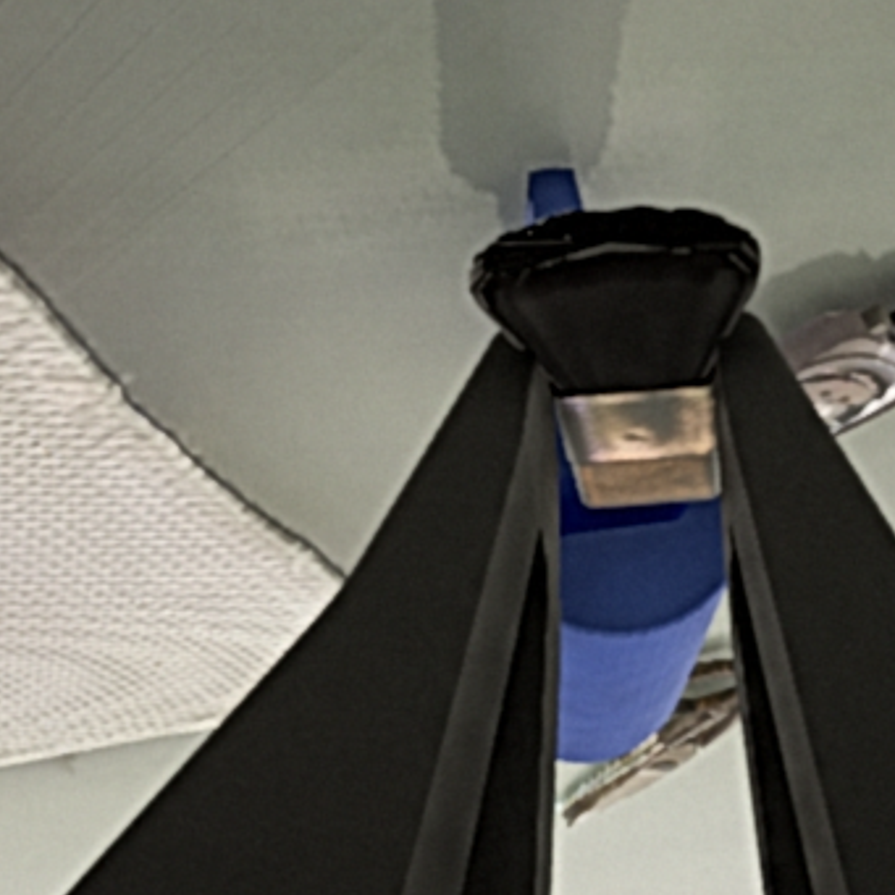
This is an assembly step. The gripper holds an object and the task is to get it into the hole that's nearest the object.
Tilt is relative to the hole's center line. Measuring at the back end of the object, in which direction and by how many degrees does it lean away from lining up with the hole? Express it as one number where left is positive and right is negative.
+10°

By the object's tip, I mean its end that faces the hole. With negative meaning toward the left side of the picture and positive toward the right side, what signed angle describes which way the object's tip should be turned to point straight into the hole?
-10°

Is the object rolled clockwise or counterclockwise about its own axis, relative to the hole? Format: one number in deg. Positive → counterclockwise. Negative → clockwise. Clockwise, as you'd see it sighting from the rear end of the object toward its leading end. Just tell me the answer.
-8

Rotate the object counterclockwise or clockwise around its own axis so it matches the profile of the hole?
counterclockwise

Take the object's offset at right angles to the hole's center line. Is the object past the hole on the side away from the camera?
No

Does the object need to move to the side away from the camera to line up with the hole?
Yes

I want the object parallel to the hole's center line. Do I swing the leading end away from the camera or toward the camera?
toward

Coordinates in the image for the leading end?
(651, 489)

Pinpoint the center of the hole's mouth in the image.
(613, 499)

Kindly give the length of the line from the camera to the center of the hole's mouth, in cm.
14.8 cm

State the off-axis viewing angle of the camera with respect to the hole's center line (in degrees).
25°

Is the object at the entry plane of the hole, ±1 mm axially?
no

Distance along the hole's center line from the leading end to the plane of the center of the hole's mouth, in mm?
22.6 mm

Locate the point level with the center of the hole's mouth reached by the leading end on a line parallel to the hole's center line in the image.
(625, 584)

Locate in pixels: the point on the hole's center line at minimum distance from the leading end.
(636, 396)

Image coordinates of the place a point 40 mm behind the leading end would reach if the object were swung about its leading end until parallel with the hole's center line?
(723, 224)

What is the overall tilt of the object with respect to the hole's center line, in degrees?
11°
